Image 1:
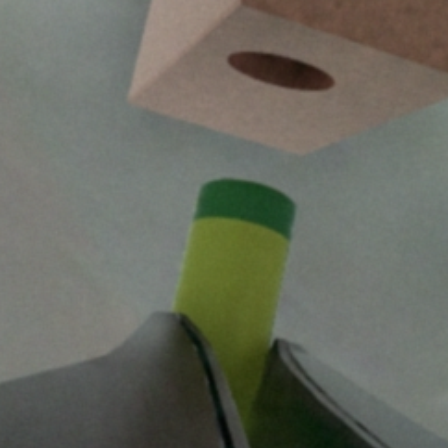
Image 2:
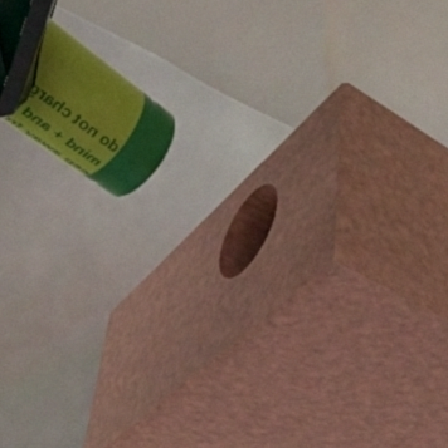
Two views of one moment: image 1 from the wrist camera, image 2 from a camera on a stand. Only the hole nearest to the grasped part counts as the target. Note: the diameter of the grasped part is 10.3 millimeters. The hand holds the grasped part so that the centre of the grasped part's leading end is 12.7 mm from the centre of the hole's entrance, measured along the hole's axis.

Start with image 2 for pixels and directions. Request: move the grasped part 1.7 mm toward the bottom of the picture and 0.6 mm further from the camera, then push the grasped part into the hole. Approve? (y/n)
No. Swing the grasped part's tail end 8° toward the bottom of the picture and 6° further from the camera, pivoting on its leading end. Then make that move, and push it straight in.
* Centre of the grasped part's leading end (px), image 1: (250, 186)
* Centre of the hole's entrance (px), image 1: (280, 71)
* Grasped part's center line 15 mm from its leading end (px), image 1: (220, 327)
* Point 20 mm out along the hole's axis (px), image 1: (236, 259)
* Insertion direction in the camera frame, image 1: [0.23, -0.97, 0.05]
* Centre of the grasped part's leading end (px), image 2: (153, 163)
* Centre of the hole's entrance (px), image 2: (247, 231)
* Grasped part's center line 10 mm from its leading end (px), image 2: (71, 102)
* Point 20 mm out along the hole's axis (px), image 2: (78, 142)
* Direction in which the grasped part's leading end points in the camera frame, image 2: [0.64, 0.45, 0.62]
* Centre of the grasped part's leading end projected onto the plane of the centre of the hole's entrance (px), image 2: (256, 218)
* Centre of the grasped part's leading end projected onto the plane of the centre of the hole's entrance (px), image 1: (279, 66)
